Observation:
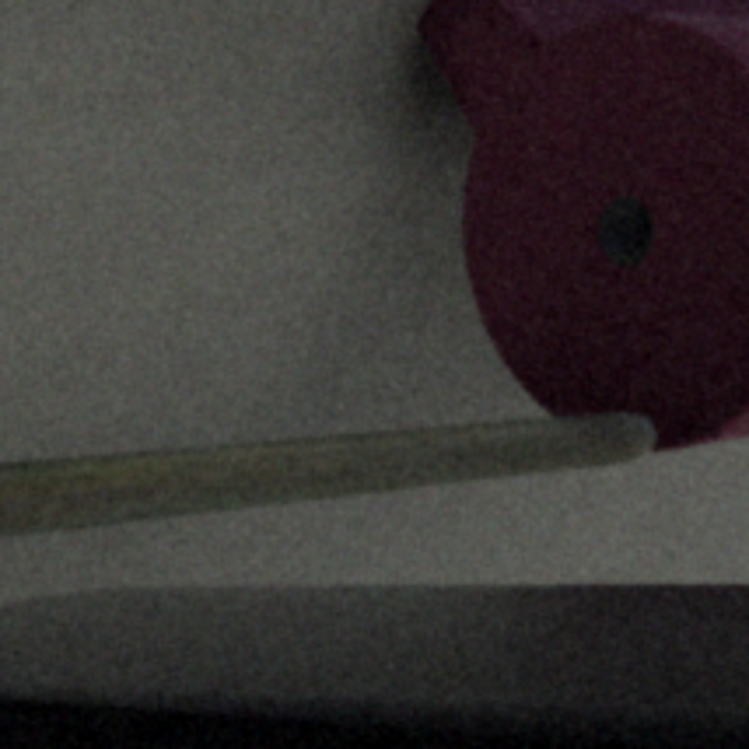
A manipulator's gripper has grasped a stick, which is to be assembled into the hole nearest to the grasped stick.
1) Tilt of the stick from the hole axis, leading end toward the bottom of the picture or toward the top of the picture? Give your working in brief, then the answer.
Leading end at (642, 435)
50 mm back along its center line: (292, 470)
If it were straight, that would be at (257, 501)
The difference has a component of 27.7 px toward the top of the picture
At about 13.1 px/mm, that's 27.7 / 13.1 = 2.1 mm
Its back end leans asin(2.1 / 50) = 2° that way, so its leading end points toward the bottom of the picture
Answer: Down
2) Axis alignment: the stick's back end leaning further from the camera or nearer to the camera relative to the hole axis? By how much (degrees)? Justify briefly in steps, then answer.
If it were straight, the stick would be seen about 37° from end-on
It's seen about 33° from end-on
Its back end leans 37 - 33 = 4° nearer to the camera, so its leading end points further from the camera
Answer: 4° nearer
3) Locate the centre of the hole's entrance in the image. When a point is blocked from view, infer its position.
(625, 231)
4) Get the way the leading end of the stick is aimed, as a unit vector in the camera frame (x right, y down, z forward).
[0.67, 0.09, 0.74]
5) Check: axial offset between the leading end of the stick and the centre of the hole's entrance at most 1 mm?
Yes
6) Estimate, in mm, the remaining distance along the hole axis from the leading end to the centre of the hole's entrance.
0.8 mm
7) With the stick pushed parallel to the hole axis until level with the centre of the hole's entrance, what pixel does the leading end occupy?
(647, 434)
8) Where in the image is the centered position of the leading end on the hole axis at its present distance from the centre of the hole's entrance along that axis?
(620, 231)
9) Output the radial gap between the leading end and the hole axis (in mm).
18.8
